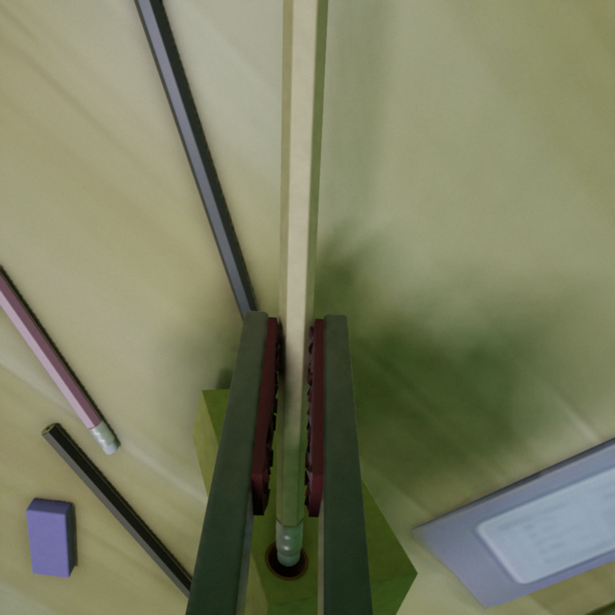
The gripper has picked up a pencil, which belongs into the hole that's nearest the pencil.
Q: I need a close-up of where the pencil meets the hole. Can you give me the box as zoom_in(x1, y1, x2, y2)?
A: zoom_in(250, 480, 380, 610)
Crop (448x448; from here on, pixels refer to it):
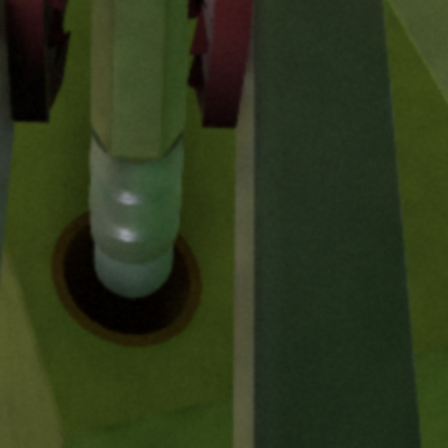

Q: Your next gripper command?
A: Tilt the pencil's back end 12 degrees right and 3 degrees away from the camera, pivoting on its leading end. Then guide it straight in.

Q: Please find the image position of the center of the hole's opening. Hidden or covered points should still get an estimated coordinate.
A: [127, 273]

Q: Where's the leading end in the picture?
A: [133, 267]

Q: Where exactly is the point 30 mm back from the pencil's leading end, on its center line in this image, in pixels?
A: [140, 21]

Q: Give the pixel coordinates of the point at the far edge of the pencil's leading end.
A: [144, 234]

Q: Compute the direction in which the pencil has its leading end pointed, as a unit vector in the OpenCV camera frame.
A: [-0.04, 0.89, 0.45]

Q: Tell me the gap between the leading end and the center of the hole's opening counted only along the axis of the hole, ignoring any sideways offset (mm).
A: 0.7 mm

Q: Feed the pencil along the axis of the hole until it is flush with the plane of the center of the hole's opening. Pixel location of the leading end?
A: [131, 272]
